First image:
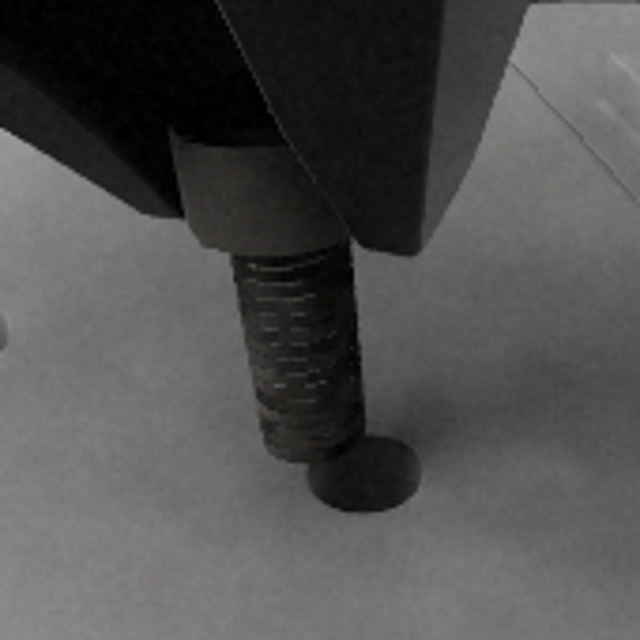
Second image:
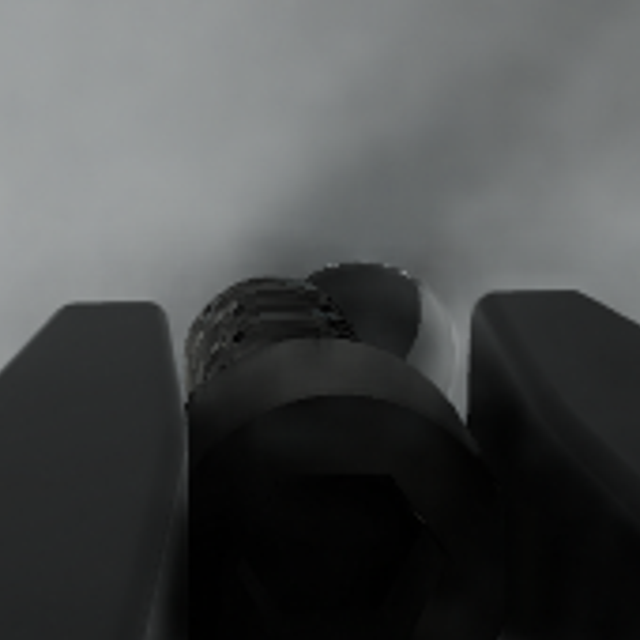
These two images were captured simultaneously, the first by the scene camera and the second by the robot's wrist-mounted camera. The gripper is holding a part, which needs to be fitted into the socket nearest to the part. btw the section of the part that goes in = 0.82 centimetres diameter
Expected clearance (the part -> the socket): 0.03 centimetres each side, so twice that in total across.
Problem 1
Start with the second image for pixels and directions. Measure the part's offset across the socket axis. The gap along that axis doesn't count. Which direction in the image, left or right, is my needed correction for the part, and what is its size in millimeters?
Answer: Right, 4.5 mm
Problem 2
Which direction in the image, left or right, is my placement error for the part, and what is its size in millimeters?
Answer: Left, 4.5 mm
